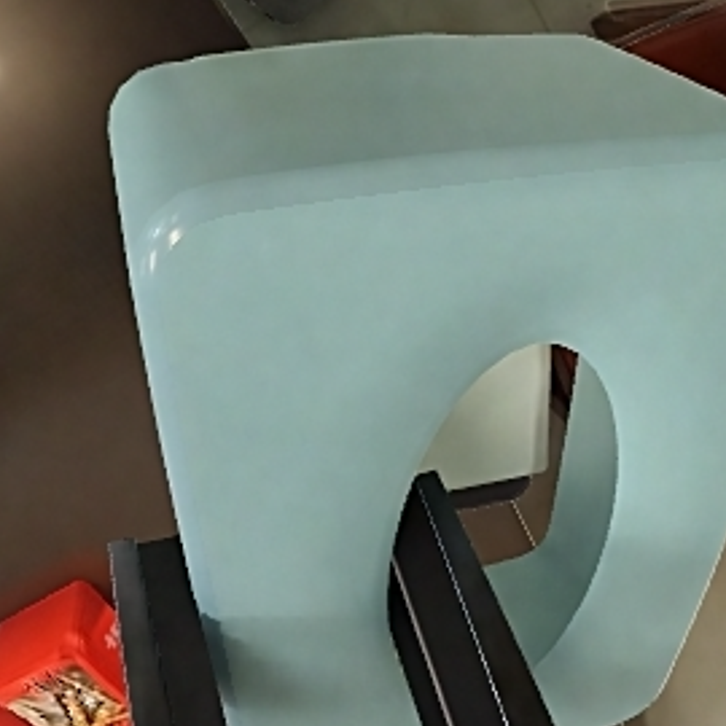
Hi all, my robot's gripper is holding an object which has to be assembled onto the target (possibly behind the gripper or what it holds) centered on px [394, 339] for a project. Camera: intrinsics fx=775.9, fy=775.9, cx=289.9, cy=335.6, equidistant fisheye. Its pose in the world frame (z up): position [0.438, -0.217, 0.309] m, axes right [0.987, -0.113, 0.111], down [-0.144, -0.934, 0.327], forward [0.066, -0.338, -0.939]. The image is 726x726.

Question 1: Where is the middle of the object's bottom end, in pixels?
(389, 377)

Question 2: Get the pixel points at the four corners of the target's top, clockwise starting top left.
(193, 170), (548, 132), (549, 473), (248, 526)

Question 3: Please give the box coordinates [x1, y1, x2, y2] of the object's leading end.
[100, 33, 614, 634]

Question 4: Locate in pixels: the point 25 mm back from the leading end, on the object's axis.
(426, 436)

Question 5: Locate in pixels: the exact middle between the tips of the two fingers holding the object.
(276, 535)

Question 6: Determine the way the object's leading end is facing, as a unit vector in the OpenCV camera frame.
[-0.22, -0.47, 0.85]

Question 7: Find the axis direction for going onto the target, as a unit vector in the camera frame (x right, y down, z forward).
[-0.11, -0.33, 0.94]

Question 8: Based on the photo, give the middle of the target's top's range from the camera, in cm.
20.7 cm

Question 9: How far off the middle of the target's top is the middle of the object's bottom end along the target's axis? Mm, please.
19 mm

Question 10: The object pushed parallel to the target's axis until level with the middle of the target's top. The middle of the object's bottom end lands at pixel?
(372, 350)

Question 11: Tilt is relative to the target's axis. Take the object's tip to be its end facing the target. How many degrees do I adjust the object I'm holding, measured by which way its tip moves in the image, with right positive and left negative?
6°

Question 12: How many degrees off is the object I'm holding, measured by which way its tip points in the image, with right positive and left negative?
-6°

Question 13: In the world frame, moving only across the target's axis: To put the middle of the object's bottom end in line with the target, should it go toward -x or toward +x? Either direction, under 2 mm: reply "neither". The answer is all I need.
+x

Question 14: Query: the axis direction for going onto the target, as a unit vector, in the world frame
[0.00, 0.00, -1.00]

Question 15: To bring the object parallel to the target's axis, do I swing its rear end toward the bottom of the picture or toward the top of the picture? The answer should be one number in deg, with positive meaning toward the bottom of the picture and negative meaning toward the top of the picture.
-10

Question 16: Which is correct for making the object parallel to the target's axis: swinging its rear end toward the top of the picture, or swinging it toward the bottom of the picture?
up

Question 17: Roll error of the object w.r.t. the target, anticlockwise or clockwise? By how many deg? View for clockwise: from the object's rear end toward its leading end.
1 deg clockwise

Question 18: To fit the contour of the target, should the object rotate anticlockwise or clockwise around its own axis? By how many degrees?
1 deg anticlockwise

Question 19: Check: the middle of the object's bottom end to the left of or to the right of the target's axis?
left

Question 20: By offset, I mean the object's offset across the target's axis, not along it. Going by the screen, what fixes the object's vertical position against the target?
Bring it higher

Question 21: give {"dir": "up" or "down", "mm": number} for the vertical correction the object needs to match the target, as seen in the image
{"dir": "up", "mm": 3}

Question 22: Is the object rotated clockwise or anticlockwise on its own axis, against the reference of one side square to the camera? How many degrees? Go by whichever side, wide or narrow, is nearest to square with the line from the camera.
26 deg clockwise

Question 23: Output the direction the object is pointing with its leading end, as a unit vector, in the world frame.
[-0.09, 0.18, -0.98]
